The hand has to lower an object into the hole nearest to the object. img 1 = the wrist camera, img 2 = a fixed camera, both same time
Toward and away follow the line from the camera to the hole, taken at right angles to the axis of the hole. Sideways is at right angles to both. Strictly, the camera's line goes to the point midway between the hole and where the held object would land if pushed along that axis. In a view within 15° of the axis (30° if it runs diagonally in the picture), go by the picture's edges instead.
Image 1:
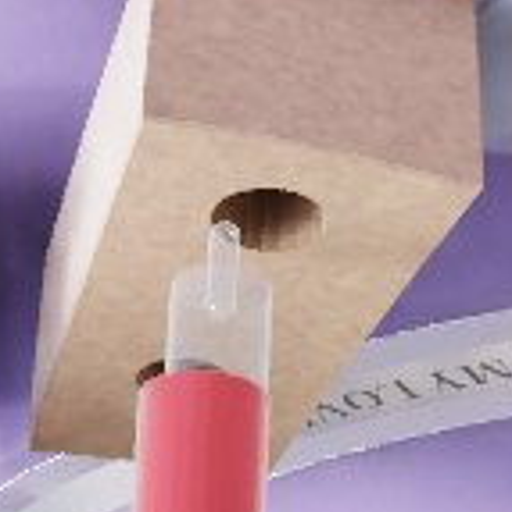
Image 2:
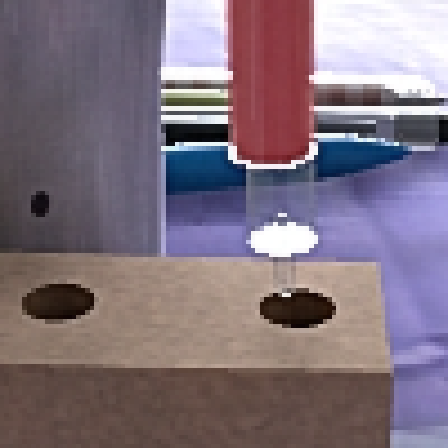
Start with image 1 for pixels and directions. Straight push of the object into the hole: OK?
No. Swing the object's rear end 4 degrees closer to the camera, pivoting on its leading end. Move the object 3.5 mm right and 0.6 mm closer to the camera. Then slide it straight in.
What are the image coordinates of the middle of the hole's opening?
(269, 220)
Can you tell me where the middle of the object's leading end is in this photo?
(225, 223)
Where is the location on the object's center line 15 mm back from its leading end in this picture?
(218, 357)
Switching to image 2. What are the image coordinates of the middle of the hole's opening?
(297, 308)
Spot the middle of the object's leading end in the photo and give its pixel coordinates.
(286, 293)
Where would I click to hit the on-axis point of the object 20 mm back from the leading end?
(279, 143)
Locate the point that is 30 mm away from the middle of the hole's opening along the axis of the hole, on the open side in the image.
(305, 71)
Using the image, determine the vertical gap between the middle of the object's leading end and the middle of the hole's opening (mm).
0.1
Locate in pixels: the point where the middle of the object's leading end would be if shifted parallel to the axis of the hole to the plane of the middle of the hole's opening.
(286, 294)
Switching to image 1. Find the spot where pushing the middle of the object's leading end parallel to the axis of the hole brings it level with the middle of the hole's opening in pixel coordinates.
(225, 222)
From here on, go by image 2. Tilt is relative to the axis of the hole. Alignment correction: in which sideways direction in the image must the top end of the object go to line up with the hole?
Right
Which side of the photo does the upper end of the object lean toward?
The left.
